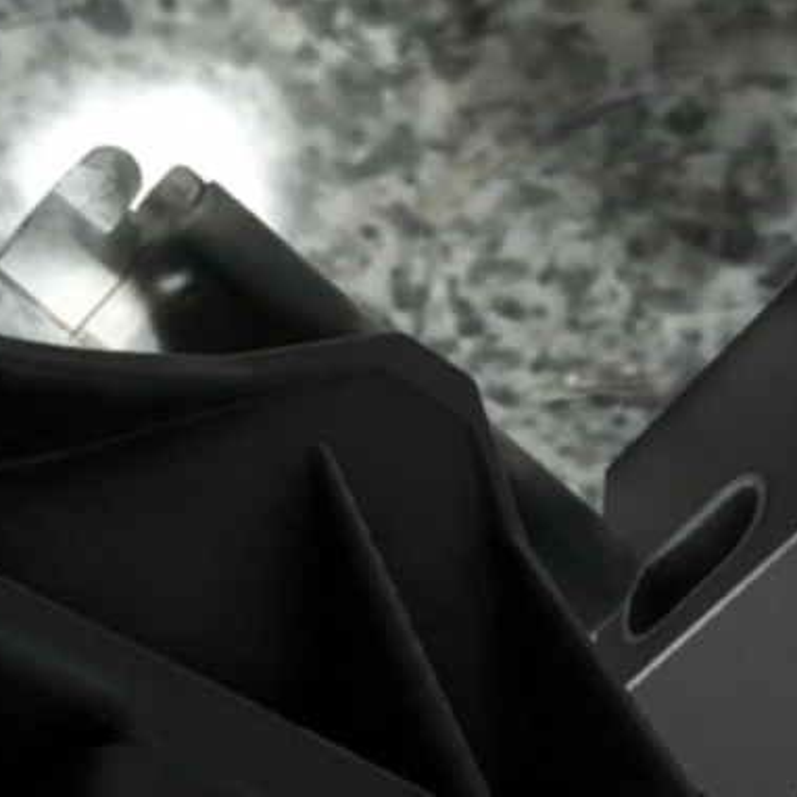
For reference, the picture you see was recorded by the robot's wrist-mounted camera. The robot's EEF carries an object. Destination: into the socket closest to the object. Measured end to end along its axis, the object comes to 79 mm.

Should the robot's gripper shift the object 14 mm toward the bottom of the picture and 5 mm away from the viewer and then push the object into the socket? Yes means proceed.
No. That move goes the wrong way. Tilt the object's rear end 6.1 degrees toward the bottom of the picture and 5.2 degrees away from the viewer, pivoting on its leading end. Move the object 14 mm toward the top of the picture and 5 mm away from the viewer. Then slide it straight in.
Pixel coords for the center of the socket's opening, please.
[691, 555]
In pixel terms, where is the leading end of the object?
[574, 619]
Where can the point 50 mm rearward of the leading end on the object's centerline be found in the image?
[256, 355]
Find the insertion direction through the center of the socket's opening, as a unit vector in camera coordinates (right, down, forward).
[0.82, 0.56, 0.12]
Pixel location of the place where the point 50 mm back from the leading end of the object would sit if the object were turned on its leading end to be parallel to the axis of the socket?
[223, 390]
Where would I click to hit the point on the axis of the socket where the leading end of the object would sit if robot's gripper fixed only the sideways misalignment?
[623, 509]
